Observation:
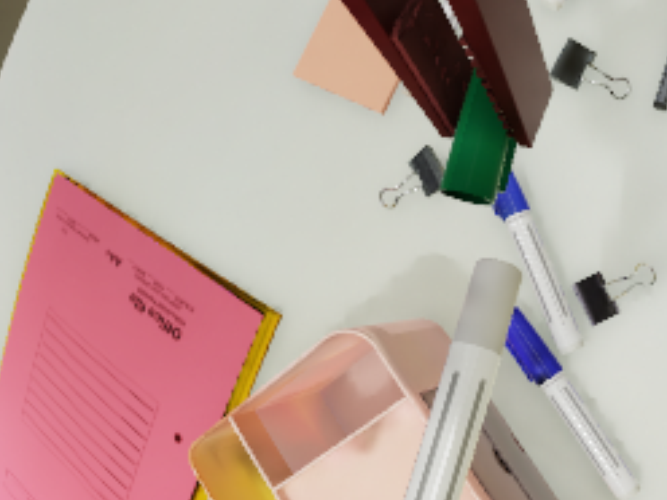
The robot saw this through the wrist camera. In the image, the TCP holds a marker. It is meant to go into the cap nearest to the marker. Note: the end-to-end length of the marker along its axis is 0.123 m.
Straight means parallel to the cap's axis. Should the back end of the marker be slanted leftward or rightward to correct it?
It should be slanted rightward.
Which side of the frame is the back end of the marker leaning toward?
Left
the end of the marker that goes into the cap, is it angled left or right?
right
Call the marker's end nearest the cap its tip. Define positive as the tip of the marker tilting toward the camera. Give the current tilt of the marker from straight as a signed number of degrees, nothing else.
-15
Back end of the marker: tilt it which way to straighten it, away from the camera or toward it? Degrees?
Away from the camera, 15°
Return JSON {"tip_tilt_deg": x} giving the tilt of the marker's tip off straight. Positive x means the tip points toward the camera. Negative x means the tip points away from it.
{"tip_tilt_deg": -15}
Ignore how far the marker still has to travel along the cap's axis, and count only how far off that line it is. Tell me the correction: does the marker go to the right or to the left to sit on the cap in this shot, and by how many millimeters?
To the left, 13 millimeters
